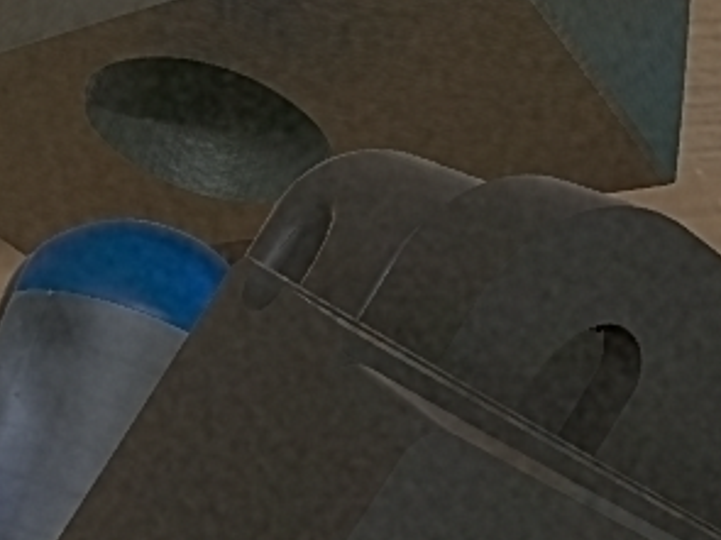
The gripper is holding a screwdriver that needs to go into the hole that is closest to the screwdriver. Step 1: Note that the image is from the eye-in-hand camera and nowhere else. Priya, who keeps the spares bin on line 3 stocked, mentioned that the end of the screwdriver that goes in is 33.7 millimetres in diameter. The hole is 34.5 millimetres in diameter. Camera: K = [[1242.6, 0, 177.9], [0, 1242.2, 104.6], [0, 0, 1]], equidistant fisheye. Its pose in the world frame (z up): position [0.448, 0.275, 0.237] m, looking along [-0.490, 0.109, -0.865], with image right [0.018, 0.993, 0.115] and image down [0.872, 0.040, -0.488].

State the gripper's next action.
It's lined up and straight, so slide it straight in.

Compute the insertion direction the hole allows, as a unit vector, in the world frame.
[-0.95, 0.31, 0.00]

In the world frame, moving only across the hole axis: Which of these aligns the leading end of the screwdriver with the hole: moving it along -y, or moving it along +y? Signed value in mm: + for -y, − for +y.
-0.1

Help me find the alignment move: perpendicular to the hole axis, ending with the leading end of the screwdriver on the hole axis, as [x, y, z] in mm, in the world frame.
[0.0, 0.1, 0.3]

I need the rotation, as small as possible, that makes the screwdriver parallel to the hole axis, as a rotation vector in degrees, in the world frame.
[0, 0, 1]

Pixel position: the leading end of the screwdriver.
[167, 244]

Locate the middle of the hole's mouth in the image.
[206, 135]

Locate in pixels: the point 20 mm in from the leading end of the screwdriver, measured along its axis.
[115, 385]

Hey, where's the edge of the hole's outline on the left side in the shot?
[82, 93]

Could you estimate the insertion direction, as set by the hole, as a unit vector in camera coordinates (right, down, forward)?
[0.29, -0.82, 0.50]

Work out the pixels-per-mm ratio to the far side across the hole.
3.6

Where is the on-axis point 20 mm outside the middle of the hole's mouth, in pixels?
[161, 265]

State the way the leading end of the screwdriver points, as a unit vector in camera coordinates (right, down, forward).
[0.31, -0.81, 0.50]

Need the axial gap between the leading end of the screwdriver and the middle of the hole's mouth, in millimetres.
16.8

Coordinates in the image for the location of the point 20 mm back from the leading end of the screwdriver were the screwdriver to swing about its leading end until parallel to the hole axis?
[119, 386]

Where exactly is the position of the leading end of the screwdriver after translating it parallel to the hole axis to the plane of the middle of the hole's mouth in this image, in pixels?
[204, 135]
